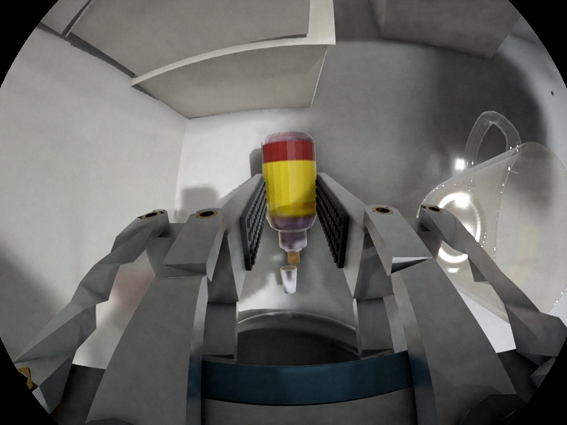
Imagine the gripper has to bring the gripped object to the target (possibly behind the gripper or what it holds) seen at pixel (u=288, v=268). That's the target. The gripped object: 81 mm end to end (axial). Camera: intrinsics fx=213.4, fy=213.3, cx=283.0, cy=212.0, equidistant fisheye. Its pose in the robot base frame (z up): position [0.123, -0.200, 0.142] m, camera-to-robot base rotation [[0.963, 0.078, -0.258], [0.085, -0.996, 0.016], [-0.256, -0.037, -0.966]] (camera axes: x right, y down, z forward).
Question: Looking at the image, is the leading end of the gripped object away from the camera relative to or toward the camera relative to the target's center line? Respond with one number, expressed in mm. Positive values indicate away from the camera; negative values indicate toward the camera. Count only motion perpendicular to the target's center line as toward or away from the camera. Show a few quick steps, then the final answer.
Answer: Leading end at (293, 262), target at (288, 268)
Gap along the axis ≈ 2.3 mm
Pushed straight in, it lands at (294, 265)
Its miss has a component of 2.2 px away from the camera
Scale that way ≈ 0.44 px/mm
Offset = 2.2 / 0.44 = 5.0 mm
Final answer: 5.0
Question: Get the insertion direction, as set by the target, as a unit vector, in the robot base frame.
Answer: [0.13, -0.99, -0.09]
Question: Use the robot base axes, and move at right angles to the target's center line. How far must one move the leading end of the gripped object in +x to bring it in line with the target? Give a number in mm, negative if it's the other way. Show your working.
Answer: Move right ≈ -3.7 mm, along [0.96, 0.15, -0.23]
Move away from the camera ≈ -5.1 mm, along [-0.24, 0.05, -0.97]
x: -3.7 × 0.96 + -5.1 × -0.24 = -2.3 mm
Final answer: -2.3
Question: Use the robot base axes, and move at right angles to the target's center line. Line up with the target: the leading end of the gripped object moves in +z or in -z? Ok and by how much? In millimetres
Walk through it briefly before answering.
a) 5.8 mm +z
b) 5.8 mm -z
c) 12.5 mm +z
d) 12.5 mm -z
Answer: Move right ≈ -3.7 mm, along [0.96, 0.15, -0.23]
Move away from the camera ≈ -5.1 mm, along [-0.24, 0.05, -0.97]
z: -3.7 × -0.23 + -5.1 × -0.97 = 5.8 mm
Final answer: a
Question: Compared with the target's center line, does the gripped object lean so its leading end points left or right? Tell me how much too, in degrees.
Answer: 1° left
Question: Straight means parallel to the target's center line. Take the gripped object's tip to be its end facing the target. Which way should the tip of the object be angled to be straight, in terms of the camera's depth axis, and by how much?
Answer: Toward the camera, 7°
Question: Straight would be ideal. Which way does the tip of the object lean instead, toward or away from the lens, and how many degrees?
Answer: Away from the lens, 7°
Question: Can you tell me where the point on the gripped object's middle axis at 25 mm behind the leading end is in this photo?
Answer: (292, 225)
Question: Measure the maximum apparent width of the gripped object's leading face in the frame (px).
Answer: 11
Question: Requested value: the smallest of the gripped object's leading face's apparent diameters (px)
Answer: 4
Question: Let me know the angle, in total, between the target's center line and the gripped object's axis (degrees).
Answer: 7
